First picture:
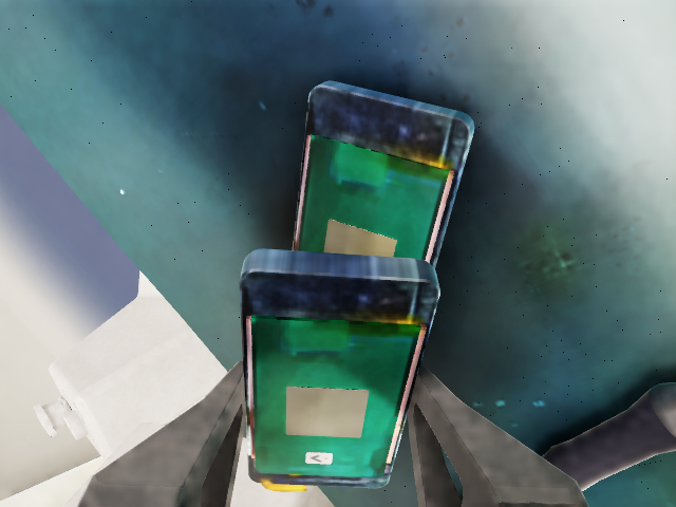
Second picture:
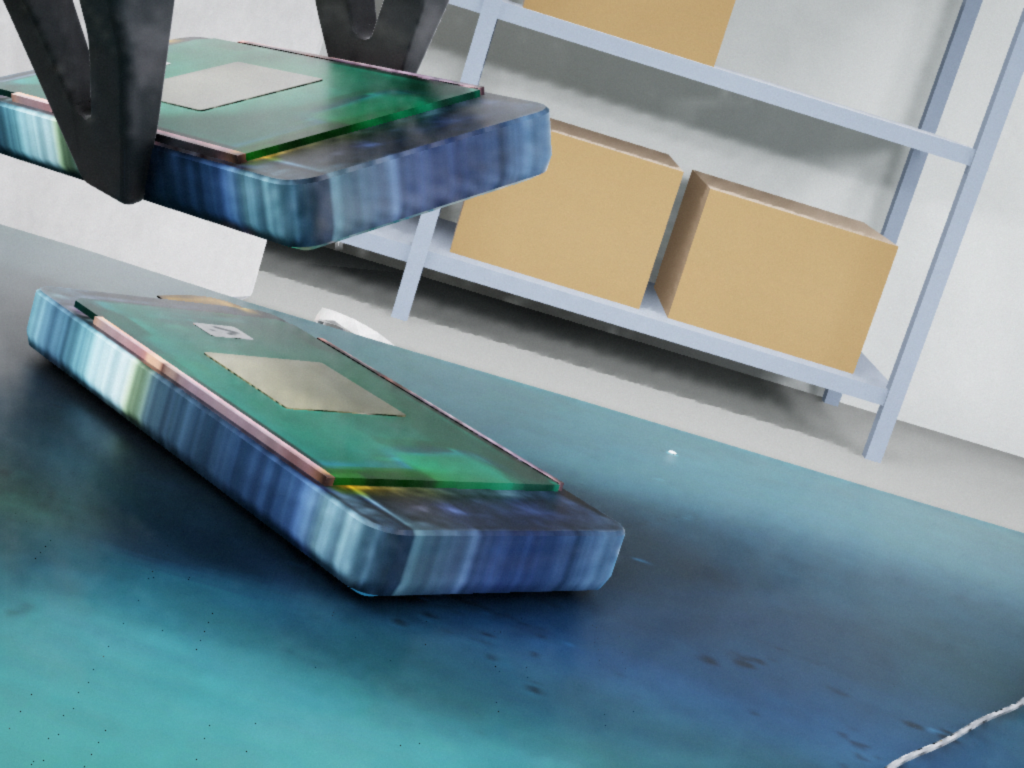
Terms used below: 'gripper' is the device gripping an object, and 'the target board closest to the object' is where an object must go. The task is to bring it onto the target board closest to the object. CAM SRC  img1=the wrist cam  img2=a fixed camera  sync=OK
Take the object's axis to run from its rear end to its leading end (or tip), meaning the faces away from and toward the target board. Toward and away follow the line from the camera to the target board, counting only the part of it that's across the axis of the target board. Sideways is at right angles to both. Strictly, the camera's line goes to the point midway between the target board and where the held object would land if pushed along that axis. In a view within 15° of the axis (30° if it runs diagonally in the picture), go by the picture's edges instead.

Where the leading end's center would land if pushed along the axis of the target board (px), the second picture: (197, 327)
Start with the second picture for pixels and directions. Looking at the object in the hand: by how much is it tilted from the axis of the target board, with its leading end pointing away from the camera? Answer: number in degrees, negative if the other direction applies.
8.7
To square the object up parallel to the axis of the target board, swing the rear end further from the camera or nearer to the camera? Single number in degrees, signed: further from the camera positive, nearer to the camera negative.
8.7
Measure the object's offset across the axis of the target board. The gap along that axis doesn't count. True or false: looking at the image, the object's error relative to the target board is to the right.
False
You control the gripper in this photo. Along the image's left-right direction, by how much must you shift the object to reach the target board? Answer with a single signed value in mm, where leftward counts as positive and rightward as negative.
-21.5 mm
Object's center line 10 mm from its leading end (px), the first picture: (327, 396)
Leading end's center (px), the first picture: (328, 372)
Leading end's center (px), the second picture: (242, 162)
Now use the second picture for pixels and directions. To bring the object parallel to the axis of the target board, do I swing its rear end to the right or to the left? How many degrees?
Right, 21.1 degrees
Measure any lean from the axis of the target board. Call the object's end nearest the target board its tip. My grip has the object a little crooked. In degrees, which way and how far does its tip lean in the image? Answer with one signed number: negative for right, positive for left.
-21.1°
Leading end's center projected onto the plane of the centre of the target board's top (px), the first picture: (358, 322)
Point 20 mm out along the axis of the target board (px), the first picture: (339, 284)
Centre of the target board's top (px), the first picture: (358, 257)
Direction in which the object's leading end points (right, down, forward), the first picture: [0.00, -0.62, 0.79]
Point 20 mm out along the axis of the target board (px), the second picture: (337, 278)
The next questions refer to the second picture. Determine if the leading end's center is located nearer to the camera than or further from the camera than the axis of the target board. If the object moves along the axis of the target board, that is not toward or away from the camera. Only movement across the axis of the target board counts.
Further
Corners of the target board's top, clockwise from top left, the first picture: (306, 132), (454, 171), (403, 364), (287, 321)
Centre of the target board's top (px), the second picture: (306, 386)
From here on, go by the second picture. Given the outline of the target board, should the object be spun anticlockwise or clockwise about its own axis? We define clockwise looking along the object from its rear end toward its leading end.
Clockwise
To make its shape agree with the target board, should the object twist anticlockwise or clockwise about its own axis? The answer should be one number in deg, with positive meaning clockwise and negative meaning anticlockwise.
1.6
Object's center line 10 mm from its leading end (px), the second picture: (235, 108)
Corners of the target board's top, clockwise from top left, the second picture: (60, 294), (291, 319), (568, 484), (327, 477)
